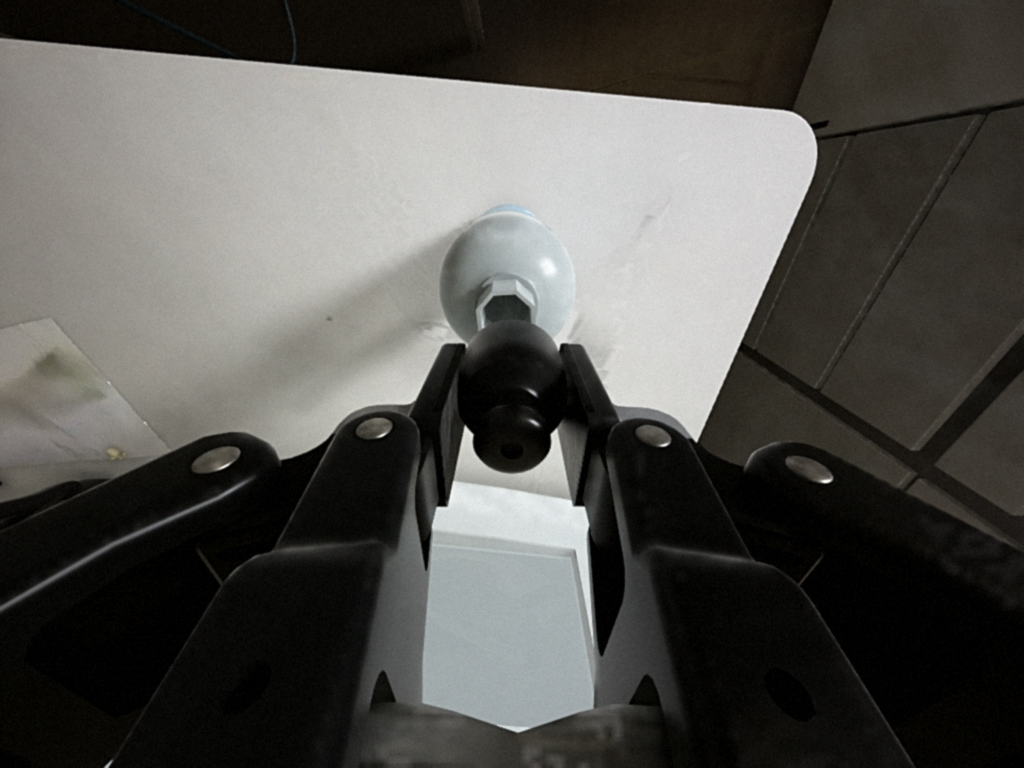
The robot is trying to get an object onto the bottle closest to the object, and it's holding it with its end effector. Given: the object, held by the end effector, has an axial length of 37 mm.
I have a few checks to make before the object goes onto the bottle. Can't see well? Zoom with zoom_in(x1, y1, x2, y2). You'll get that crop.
zoom_in(340, 260, 620, 540)
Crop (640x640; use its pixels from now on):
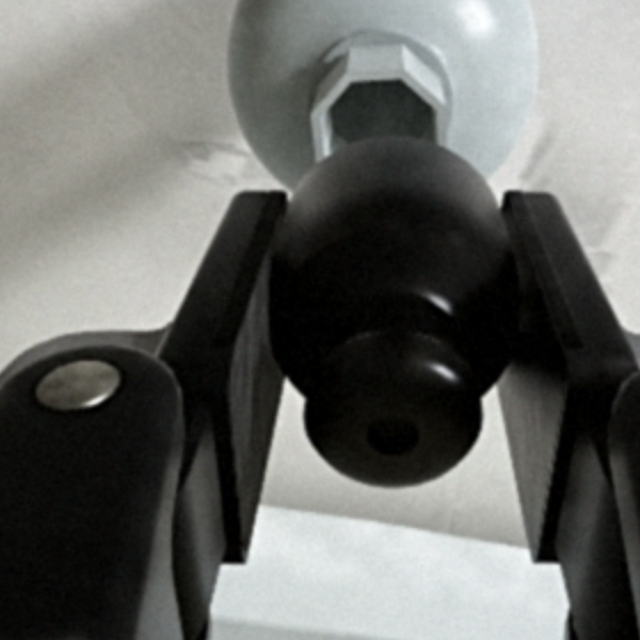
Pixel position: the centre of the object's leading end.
(393, 237)
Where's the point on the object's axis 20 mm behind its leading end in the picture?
(393, 325)
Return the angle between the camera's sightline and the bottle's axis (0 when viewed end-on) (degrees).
19
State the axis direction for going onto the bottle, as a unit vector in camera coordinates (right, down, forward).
[-0.01, -0.51, 0.86]
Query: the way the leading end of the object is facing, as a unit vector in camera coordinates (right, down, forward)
[0.00, -0.51, 0.86]
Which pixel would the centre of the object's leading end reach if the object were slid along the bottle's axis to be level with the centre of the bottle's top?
(392, 155)
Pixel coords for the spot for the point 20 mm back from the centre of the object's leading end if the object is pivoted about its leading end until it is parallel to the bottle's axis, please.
(394, 325)
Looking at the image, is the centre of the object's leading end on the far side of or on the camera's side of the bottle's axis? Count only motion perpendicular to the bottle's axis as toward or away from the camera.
far side
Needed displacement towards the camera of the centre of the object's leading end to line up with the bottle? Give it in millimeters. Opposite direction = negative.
3.0
